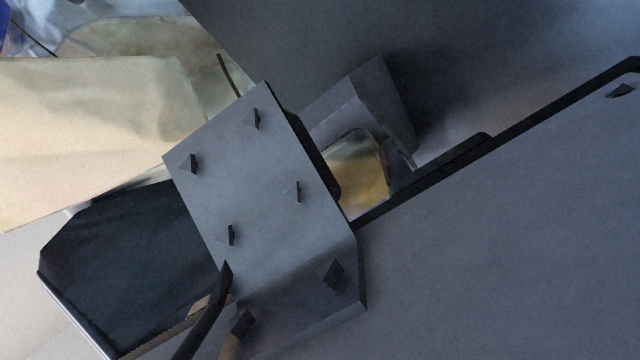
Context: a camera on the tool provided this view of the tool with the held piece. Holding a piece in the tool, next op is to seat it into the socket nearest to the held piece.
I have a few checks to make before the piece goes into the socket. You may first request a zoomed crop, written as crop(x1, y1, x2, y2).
crop(260, 50, 450, 240)
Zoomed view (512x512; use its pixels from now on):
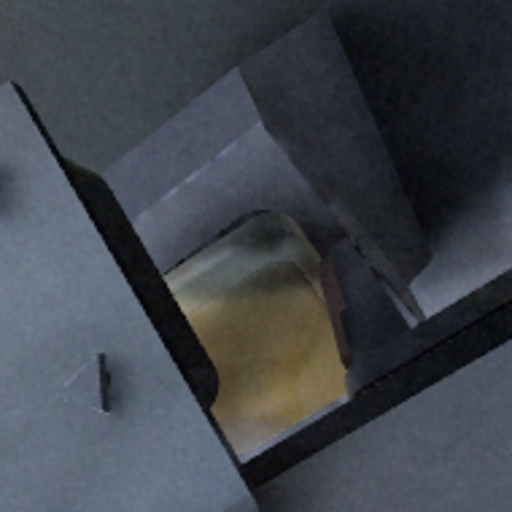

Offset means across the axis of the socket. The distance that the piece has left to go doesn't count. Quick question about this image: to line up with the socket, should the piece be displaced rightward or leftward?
It should be displaced leftward.

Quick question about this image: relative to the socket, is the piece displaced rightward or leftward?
It's displaced rightward.

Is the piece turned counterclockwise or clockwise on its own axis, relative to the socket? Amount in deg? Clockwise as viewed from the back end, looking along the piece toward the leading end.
clockwise, 3.6°

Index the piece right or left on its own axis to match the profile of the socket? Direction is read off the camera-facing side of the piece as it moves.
left

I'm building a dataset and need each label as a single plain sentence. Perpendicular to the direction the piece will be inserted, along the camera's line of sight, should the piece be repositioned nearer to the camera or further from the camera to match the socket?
It should be repositioned further from the camera.

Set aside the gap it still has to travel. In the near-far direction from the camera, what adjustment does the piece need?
Move it farther from the camera.

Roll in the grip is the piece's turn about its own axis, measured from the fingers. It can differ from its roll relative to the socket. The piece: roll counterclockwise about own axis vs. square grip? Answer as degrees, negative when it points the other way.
0.0

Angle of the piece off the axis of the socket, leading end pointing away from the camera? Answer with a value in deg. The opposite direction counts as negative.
3.0

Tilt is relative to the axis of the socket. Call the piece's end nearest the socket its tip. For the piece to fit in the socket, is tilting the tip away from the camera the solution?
No

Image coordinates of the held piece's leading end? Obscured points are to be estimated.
[248, 322]

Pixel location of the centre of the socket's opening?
[242, 323]

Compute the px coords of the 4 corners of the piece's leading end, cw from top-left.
[114, 305], [278, 196], [377, 338], [221, 432]

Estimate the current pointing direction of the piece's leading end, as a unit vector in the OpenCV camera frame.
[-0.06, -0.51, 0.86]

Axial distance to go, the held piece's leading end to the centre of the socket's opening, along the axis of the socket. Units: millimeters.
3.4 mm

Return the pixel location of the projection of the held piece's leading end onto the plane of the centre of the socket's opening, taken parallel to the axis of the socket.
[245, 312]
